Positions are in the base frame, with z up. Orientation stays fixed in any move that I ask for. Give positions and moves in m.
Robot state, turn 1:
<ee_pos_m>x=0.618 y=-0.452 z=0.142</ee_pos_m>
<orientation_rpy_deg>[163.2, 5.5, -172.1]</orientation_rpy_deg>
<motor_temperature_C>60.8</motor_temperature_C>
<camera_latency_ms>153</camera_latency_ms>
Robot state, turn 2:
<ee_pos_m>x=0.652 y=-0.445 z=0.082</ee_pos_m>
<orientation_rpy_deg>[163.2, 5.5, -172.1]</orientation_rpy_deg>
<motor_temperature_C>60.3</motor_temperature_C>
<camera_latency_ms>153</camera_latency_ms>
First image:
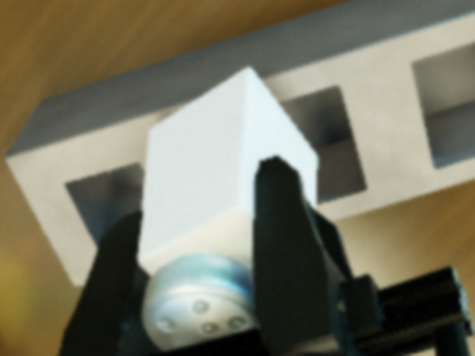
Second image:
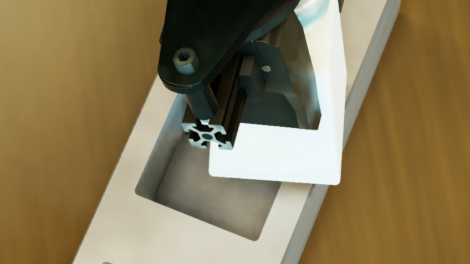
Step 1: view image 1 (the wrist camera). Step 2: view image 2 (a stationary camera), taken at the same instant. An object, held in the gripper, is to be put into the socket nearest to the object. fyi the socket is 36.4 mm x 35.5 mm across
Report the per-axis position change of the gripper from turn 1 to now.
x=0.034 y=0.007 z=-0.060
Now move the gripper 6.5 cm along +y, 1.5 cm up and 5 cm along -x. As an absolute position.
x=0.602 y=-0.380 z=0.097
